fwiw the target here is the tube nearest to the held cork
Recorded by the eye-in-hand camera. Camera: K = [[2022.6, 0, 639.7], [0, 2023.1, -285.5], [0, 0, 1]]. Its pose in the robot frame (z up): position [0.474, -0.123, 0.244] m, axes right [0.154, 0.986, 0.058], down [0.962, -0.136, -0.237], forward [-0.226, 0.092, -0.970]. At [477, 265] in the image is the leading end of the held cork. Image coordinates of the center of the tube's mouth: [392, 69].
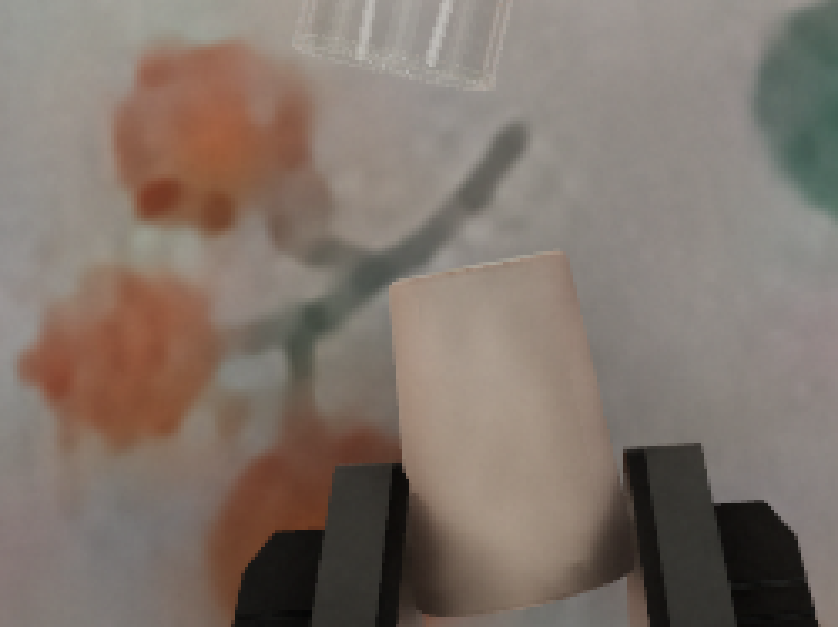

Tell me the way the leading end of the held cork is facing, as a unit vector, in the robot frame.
[-1.00, -0.02, 0.00]
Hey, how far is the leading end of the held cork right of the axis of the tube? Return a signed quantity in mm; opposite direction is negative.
+12
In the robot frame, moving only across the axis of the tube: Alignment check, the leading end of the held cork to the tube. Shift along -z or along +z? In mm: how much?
Hard to tell from this view: probably between 12 mm -z and 3 mm +z. A closer look or another angle would help.
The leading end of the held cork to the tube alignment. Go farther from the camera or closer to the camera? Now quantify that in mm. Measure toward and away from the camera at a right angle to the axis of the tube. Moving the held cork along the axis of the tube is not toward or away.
Unclear from this view: somewhere between 7 mm farther and 29 mm farther. A closer look or another angle would help.
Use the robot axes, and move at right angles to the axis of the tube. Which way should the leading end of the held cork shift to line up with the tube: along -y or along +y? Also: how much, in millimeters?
11 mm -y
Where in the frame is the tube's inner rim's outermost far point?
[393, 74]
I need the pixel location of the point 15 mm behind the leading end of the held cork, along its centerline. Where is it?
[505, 442]
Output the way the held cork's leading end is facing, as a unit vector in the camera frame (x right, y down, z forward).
[-0.18, -0.96, 0.23]
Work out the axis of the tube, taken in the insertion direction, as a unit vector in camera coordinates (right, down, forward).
[0.20, -0.95, 0.25]
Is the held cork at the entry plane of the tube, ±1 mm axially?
no
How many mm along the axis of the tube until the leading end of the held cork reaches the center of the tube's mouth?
16 mm
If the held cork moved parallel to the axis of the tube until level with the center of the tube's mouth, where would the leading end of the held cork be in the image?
[516, 89]
